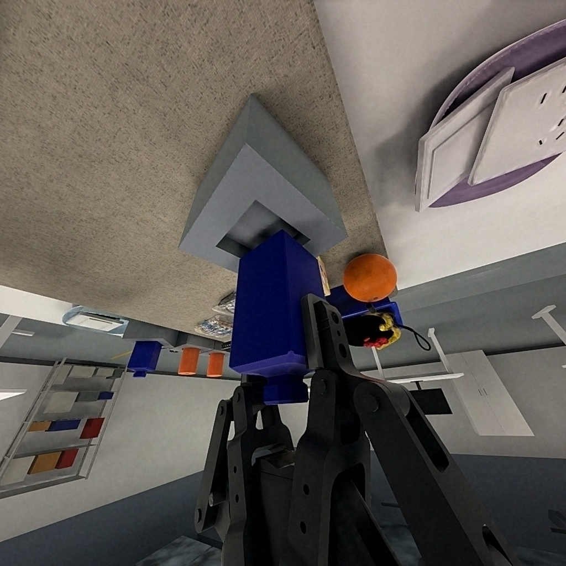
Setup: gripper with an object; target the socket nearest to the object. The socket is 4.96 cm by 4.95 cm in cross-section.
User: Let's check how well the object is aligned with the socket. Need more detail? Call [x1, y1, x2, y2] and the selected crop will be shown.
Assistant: [100, 90, 450, 440]
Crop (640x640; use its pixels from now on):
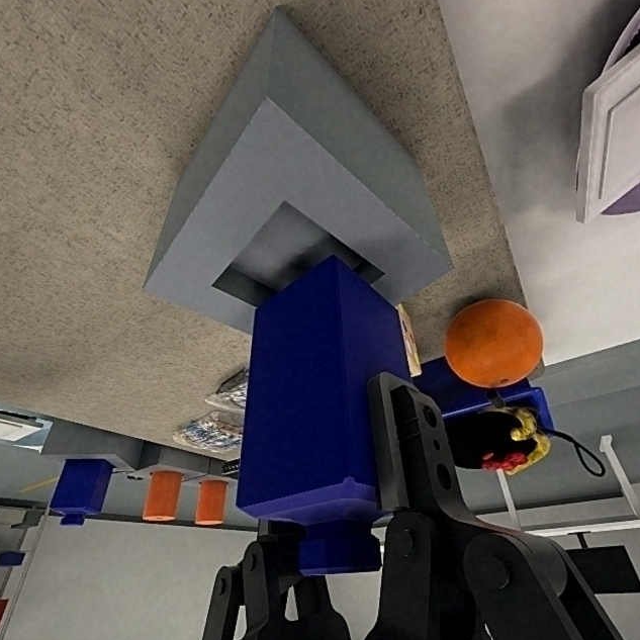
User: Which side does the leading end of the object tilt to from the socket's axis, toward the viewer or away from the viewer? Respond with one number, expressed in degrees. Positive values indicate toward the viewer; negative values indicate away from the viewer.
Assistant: 0
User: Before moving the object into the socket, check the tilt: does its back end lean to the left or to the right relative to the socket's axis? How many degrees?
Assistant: 0°
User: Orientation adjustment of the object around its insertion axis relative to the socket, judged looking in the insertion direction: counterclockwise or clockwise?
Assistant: counterclockwise
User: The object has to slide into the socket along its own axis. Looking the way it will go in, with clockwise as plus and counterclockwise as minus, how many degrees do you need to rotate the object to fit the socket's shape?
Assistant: -6°
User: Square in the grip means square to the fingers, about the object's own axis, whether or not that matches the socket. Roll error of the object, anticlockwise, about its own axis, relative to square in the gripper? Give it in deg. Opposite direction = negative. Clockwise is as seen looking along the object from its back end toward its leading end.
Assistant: -6
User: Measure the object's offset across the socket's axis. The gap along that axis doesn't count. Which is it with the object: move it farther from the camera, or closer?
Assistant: Move it closer to the camera, 14.4 mm.
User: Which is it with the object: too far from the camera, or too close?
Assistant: Too far from the camera, 14.4 mm.
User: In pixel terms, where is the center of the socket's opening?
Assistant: (298, 279)
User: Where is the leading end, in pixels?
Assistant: (327, 309)
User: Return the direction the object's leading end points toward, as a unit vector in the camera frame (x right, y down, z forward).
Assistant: [-0.05, -0.84, 0.55]
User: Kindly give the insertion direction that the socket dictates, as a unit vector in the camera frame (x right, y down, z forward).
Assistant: [-0.06, -0.84, 0.54]
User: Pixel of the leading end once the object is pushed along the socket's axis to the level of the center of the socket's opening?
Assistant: (327, 302)
